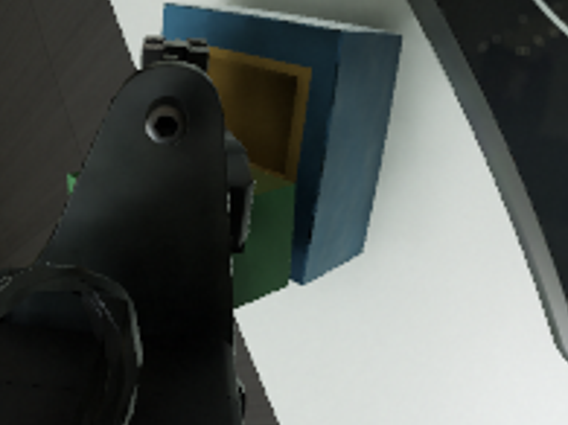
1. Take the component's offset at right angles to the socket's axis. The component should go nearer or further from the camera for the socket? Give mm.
Further, 2.5 mm.
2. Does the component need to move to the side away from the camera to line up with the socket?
Yes
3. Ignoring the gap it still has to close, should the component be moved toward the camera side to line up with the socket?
No
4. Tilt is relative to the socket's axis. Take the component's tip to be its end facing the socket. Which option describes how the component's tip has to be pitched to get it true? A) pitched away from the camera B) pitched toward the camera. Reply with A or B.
A
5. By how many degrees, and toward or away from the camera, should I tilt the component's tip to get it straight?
8 degrees, away from the camera.
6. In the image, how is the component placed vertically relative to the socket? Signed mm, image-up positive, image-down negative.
-24.9 mm
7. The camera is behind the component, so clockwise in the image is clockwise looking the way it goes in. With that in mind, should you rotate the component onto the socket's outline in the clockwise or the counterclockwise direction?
Rotate it in the clockwise direction.
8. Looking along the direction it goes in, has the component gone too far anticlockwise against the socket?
Yes
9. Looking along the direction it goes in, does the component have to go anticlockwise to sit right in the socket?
No
